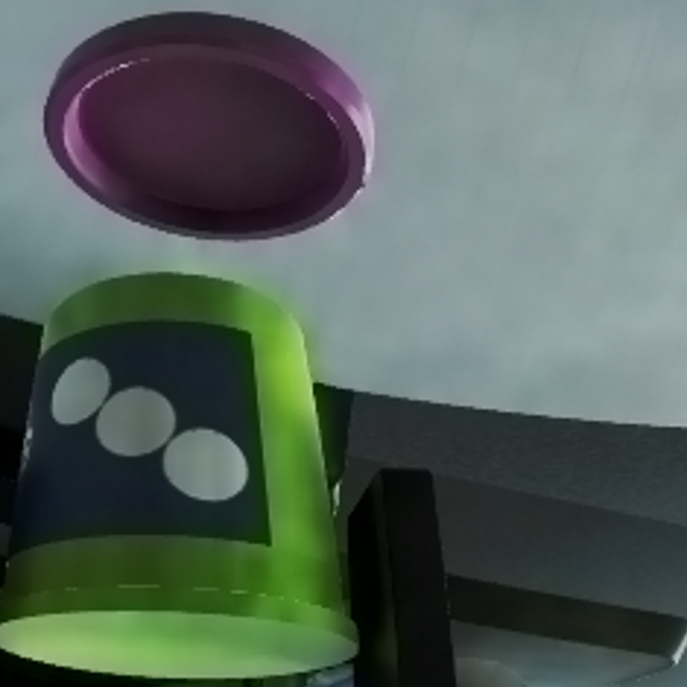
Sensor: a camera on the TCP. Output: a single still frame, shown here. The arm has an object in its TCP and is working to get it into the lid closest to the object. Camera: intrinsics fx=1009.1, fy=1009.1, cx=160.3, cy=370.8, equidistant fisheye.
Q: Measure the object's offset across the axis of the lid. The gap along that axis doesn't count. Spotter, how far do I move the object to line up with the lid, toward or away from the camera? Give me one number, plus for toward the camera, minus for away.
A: +9 mm
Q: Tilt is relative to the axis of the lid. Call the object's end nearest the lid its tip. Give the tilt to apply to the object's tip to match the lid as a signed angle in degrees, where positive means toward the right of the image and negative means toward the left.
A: +8.3°
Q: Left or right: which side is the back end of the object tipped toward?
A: Right
